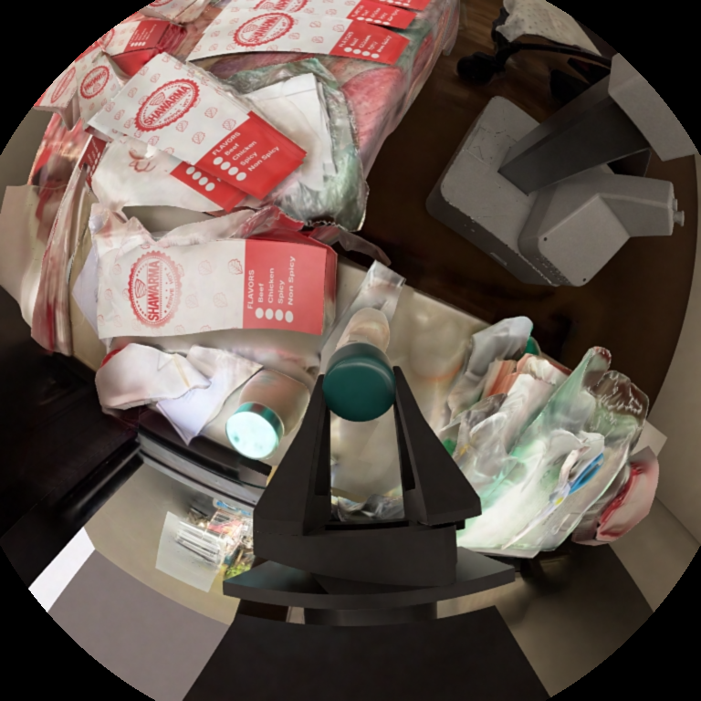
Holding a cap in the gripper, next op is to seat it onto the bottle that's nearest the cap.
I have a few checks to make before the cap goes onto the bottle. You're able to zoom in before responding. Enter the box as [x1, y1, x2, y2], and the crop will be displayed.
[260, 280, 390, 410]
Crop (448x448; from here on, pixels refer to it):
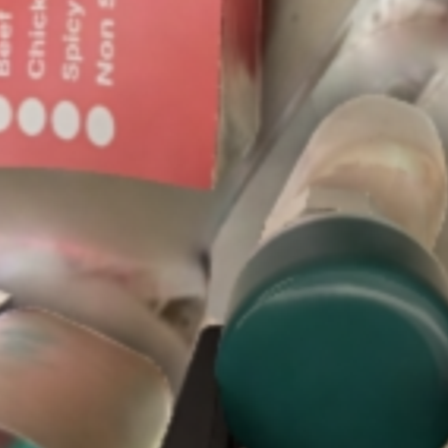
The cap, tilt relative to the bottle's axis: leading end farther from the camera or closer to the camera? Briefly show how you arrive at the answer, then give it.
If it were straight, the cap would be seen about 20° from end-on
It's seen about 25° from end-on
Its tail end leans 25 - 20 = 5° farther from the camera, so its leading end points closer to the camera
Answer: closer
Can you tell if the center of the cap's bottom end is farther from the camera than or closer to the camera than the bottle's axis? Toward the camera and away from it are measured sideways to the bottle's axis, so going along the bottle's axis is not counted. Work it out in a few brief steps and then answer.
Leading end at (341, 319), bottle at (330, 283)
Gap along the axis ≈ 28.3 mm
Pushed straight on, it lands at (342, 268)
Its miss has a component of 16.1 px closer to the camera
Scale that way ≈ 5.2 px/mm
Offset = 16.1 / 5.2 = 3.1 mm
Answer: closer
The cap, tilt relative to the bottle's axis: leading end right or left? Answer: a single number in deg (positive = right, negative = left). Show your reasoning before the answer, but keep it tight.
Leading end at (341, 319)
20 mm back along its center line: (344, 381)
If it were straight, that would be at (340, 368)
The difference has a component of 5.4 px right
At about 7.36 px/mm, that's 5.4 / 7.36 = 0.7 mm
Its tail end leans asin(0.7 / 20) = 2° that way, so its leading end points left
Answer: -2
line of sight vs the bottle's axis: 17 degrees
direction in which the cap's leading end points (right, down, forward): [0.00, -0.35, 0.94]
